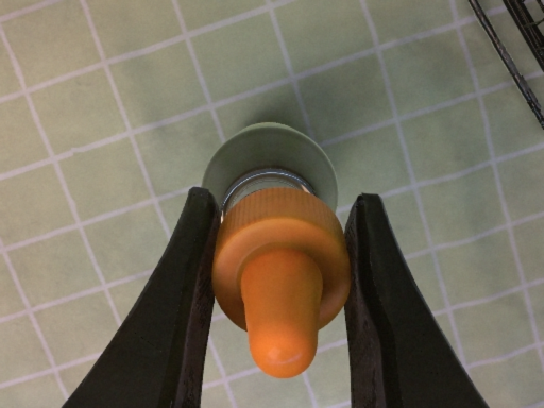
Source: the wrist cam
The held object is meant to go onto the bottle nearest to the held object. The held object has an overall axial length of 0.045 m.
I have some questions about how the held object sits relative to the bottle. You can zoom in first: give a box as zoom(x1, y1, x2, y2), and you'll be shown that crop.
zoom(150, 118, 440, 408)
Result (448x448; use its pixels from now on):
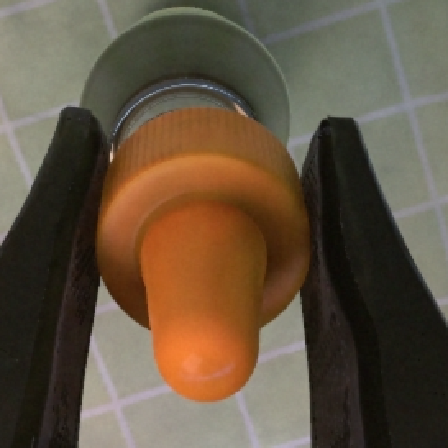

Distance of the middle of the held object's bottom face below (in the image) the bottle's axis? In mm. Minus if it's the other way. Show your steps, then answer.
Leading end at (202, 198), bottle at (187, 162)
Gap along the axis ≈ 28.0 mm
Pushed straight on, it lands at (197, 161)
Its miss has a component of 0.5 px up in the image
Scale that way ≈ 5.03 px/mm
Offset = 0.5 / 5.03 = 0.1 mm
Answer: -0.1

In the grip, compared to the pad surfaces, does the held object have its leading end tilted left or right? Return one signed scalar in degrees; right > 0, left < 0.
-1

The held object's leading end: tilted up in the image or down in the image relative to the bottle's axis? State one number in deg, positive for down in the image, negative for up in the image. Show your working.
Leading end at (202, 198)
30 mm back along its center line: (204, 301)
If it were straight, that would be at (209, 262)
The difference has a component of 40.5 px down in the image
At about 7.81 px/mm, that's 40.5 / 7.81 = 5.2 mm
Its tail end leans asin(5.2 / 30) = 10° that way, so its leading end points up in the image
Answer: -10

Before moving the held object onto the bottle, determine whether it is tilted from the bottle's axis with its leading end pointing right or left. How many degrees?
1° right

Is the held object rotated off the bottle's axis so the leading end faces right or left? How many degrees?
1° right
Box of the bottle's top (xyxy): [120, 96, 253, 226]
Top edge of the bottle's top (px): (187, 96)
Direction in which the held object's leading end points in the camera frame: [0.00, -0.34, 0.94]
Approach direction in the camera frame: [-0.01, -0.17, 0.98]
